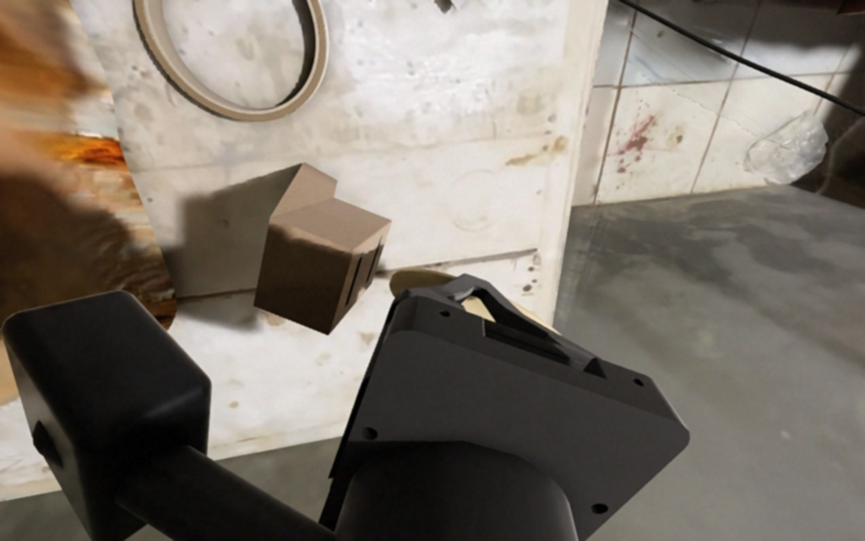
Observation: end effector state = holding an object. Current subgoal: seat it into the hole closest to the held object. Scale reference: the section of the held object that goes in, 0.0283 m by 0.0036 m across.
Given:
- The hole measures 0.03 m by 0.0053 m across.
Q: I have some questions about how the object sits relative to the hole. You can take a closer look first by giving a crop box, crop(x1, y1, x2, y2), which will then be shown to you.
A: crop(300, 170, 470, 340)
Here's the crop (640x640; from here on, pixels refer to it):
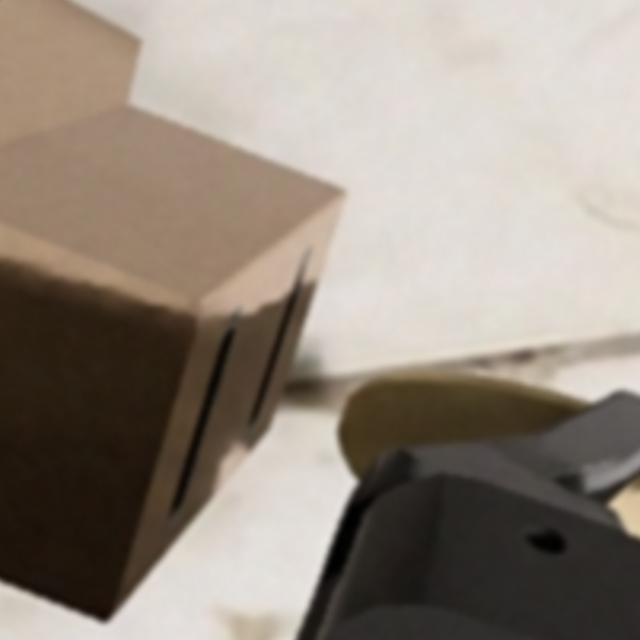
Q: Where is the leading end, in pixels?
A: [344, 411]
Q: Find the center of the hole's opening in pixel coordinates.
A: [201, 423]
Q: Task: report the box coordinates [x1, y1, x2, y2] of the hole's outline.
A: [167, 323, 237, 521]
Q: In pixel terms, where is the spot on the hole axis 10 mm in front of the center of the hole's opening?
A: [268, 450]
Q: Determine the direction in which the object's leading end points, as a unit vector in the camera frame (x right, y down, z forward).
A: [-0.91, -0.41, 0.05]
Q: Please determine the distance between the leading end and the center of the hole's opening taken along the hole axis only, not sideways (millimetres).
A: 18.4
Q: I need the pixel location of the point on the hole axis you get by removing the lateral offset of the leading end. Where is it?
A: [323, 472]
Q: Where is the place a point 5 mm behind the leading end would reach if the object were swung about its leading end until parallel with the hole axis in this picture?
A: [378, 424]
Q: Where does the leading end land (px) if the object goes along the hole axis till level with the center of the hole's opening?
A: [218, 361]
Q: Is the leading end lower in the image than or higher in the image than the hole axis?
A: Higher
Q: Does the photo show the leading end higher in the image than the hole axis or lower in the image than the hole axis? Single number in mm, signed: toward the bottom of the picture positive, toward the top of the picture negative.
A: -8.9
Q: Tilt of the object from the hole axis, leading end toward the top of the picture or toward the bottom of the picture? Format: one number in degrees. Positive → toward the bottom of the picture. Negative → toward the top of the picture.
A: -3
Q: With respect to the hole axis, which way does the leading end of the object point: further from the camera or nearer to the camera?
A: Further
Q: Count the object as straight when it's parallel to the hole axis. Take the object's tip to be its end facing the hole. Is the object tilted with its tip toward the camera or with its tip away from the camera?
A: It's tilted 3° with its tip away from the camera.
